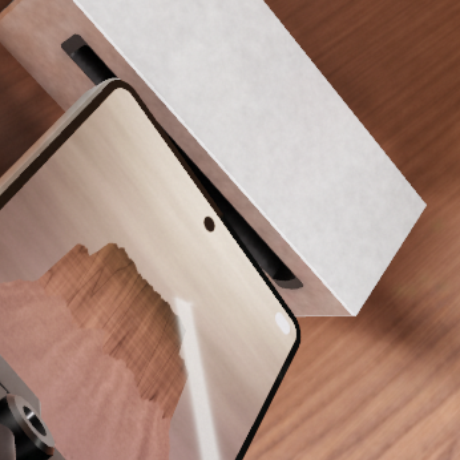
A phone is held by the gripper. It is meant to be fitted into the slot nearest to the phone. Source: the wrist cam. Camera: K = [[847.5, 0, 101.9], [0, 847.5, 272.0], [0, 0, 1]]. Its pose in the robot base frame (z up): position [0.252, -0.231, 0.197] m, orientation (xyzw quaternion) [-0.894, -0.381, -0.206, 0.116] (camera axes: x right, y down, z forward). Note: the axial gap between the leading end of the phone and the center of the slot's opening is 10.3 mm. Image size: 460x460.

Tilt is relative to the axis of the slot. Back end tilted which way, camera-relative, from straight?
Toward the camera.

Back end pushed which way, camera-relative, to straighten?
Away from the camera.

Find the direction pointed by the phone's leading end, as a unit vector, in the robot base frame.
[0.02, 0.96, -0.29]

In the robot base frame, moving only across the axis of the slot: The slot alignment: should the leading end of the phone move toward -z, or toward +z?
-z

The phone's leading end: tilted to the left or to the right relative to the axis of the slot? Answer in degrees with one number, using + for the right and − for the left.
-1.2

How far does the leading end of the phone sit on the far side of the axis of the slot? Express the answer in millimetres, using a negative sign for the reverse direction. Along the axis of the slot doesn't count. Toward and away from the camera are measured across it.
-9.2

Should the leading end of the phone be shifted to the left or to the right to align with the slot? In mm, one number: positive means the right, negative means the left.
-9.5

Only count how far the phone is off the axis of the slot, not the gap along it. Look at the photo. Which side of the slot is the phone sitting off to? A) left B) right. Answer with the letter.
B

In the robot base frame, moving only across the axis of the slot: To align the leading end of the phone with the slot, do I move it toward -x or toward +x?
-x

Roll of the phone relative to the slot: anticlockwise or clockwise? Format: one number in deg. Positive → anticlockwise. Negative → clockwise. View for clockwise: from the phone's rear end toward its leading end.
-3.5

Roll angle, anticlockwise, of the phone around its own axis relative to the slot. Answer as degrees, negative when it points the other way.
-3.5

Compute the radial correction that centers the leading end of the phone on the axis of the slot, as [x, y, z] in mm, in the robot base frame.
[-5.6, -0.4, -12.0]
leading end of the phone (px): (207, 212)
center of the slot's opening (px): (188, 171)
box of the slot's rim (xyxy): [69, 43, 297, 280]
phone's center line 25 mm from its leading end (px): (159, 281)
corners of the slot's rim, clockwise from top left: (69, 55), (86, 43), (297, 278), (274, 280)
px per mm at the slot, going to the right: 4.1
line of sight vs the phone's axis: 44.9°
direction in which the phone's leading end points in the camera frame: [0.48, -0.63, 0.61]
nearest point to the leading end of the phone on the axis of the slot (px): (164, 201)
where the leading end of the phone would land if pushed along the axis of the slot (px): (231, 180)
